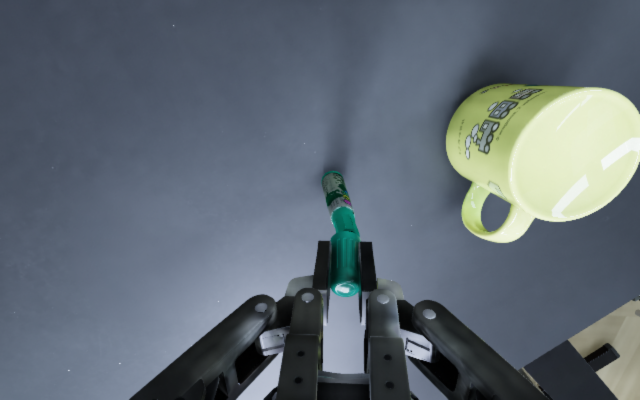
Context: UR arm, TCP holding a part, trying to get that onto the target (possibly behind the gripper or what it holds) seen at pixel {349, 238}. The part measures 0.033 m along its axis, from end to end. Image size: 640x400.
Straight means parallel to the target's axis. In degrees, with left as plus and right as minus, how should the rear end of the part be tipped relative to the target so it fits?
-10°
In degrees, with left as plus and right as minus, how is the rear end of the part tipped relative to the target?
+10°
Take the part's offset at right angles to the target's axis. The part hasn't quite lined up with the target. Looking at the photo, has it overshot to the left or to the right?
It has overshot to the left.
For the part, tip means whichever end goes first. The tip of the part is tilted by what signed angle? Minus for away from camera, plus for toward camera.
+14°
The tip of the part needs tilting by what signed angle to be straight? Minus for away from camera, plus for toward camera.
-14°
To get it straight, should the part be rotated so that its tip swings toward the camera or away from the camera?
Away from the camera
